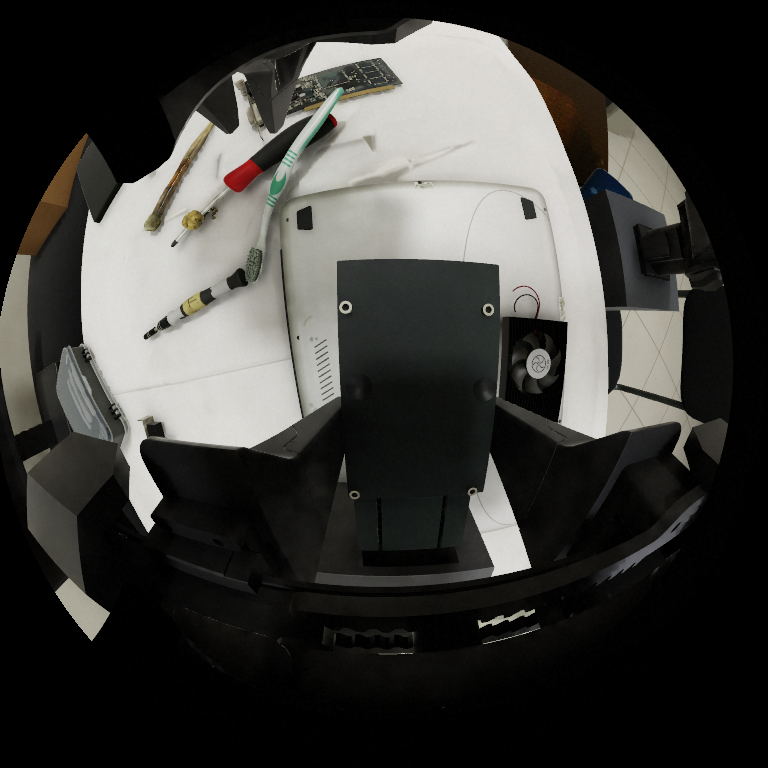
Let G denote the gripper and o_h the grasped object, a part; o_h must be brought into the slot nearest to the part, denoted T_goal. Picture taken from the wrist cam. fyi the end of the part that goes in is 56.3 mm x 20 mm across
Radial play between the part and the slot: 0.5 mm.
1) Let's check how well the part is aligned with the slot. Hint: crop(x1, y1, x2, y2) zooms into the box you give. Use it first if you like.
crop(140, 220, 580, 660)
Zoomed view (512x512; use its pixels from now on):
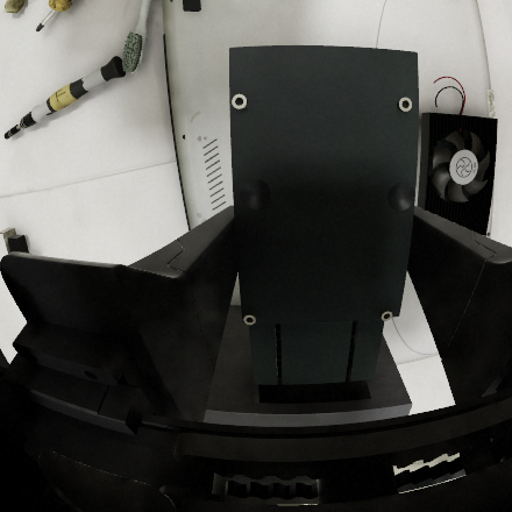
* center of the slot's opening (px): (312, 387)
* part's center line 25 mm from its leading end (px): (315, 331)
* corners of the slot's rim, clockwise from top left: (257, 373), (363, 371), (371, 398), (254, 402)
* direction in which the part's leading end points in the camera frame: [0.01, 0.98, 0.22]
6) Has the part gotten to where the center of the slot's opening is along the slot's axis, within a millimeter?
no
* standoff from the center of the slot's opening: 12.4 mm
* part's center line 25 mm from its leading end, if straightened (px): (316, 331)
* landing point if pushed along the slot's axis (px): (312, 385)
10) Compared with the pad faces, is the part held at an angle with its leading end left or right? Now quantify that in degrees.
0°
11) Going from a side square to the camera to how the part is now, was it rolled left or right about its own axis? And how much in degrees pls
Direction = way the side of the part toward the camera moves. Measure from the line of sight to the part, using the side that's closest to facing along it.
6° right
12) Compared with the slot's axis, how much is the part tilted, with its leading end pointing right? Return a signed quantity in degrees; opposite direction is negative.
1
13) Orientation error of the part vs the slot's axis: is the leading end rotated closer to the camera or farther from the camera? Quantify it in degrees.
1° farther
